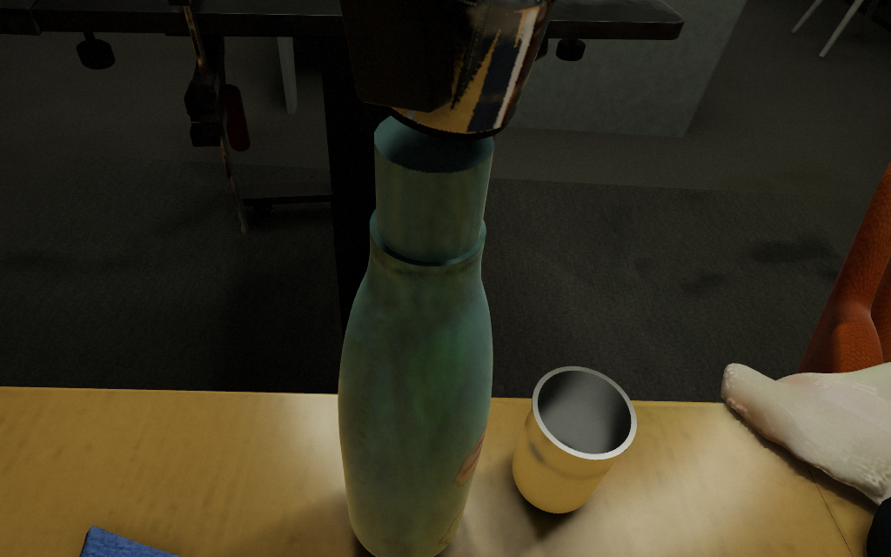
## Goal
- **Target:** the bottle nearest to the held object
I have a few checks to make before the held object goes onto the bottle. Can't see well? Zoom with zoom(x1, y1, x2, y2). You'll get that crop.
zoom(220, 0, 540, 320)
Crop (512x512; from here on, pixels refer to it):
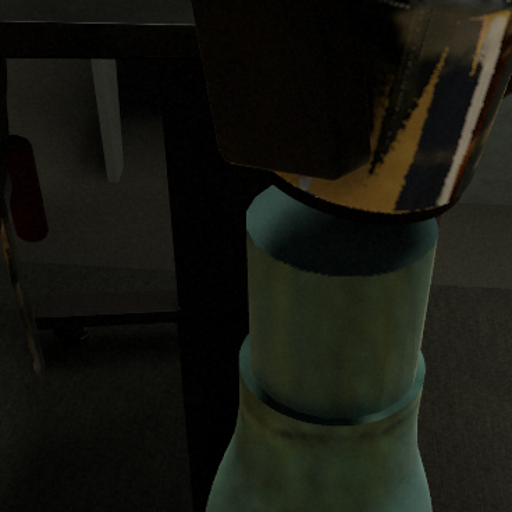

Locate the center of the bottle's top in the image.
(342, 219)

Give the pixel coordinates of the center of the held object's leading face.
(356, 153)

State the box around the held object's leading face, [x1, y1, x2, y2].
[242, 90, 465, 226]

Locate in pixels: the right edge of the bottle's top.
(439, 228)

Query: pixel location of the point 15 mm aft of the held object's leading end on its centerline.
(377, 63)

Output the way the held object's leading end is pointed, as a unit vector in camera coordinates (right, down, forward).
[-0.21, 0.61, 0.76]

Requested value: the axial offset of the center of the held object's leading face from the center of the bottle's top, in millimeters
10.6

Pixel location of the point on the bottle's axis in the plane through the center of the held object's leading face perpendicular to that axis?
(347, 160)

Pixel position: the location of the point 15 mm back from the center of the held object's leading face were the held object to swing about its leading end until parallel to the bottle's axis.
(364, 57)

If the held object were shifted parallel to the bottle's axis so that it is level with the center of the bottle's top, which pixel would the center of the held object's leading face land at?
(351, 212)

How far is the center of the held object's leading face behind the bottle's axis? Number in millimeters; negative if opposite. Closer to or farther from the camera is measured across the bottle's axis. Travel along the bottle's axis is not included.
2.4

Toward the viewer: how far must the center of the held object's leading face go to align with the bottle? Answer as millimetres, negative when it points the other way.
2.4

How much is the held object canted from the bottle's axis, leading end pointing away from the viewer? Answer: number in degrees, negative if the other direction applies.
5

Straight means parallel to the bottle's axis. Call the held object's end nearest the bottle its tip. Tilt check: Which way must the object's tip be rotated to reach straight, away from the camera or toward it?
The tip must be rotated 5° toward the camera.

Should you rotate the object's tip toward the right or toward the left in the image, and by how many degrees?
Toward the right, 7°

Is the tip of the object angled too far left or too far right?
Too far left

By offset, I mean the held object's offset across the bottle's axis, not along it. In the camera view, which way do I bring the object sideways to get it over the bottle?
To the left

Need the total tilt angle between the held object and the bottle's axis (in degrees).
9
